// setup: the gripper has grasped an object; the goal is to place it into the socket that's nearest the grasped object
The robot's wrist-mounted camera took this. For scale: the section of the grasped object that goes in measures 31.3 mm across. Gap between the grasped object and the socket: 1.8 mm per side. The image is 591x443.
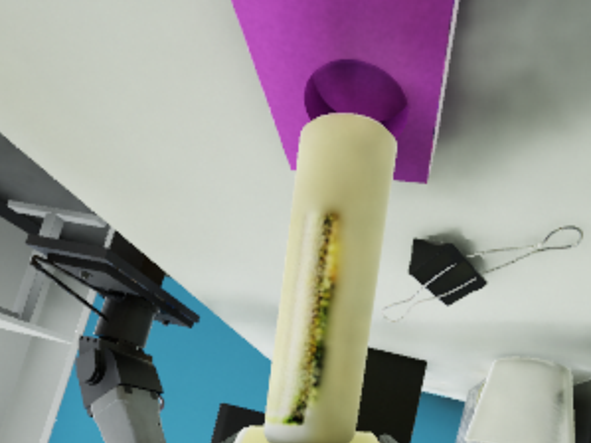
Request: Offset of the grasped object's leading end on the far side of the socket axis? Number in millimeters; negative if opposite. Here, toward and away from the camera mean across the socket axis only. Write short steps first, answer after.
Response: Leading end at (347, 136), socket at (355, 110)
Gap along the axis ≈ 11.9 mm
Pushed straight in, it lands at (355, 103)
Its miss has a component of 6.7 px to the near side
Scale that way ≈ 2.52 px/mm
Offset = 6.7 / 2.52 = 2.7 mm
=> -2.7
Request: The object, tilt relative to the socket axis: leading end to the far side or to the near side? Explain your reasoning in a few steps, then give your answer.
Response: If it were straight, the object would be seen about 51° from end-on
It's seen about 64° from end-on
Its tail end leans 64 - 51 = 13° to the far side, so its leading end points to the near side
=> Near side
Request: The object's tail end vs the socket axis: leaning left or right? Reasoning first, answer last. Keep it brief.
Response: Leading end at (347, 136)
50 mm back along its center line: (332, 294)
If it were straight, that would be at (310, 282)
The difference has a component of 25.6 px right
At about 3.15 px/mm, that's 25.6 / 3.15 = 8.1 mm
Its tail end leans asin(8.1 / 50) = 9° that way, so its leading end points left
=> Right
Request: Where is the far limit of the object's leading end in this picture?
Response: (340, 156)
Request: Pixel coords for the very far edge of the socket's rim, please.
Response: (345, 147)
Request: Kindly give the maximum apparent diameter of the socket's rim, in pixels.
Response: 108 px
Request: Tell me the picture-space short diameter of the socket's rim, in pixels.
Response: 87 px
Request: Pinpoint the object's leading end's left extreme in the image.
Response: (301, 130)
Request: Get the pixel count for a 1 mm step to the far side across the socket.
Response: 2.5
